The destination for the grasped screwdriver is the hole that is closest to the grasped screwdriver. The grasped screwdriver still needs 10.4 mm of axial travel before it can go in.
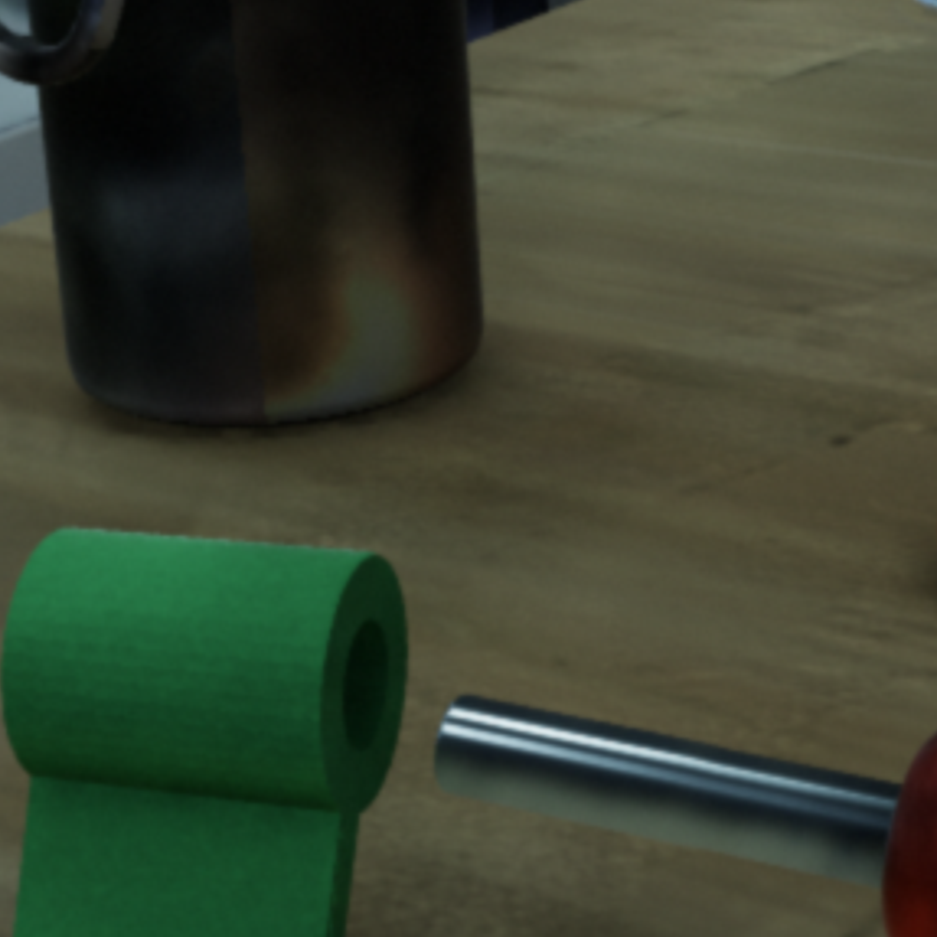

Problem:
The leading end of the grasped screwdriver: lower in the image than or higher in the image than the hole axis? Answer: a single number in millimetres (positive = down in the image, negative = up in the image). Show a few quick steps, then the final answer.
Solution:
Leading end at [453, 742], hole at [365, 685]
Gap along the axis ≈ 10.4 mm
Pushed straight in, it lands at [362, 733]
Its miss has a component of 48.0 px down in the image
Scale that way ≈ 9.26 px/mm
Offset = 48.0 / 9.26 = 5.2 mm
Answer: 5.2
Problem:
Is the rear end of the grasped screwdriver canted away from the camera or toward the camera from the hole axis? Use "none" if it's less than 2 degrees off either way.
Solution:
toward
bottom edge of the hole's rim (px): [359, 752]
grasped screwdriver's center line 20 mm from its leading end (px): [630, 780]
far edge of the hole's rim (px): [387, 688]
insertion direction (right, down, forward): [-0.93, -0.08, 0.37]
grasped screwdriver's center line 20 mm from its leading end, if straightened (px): [638, 762]
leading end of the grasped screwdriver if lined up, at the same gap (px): [457, 694]
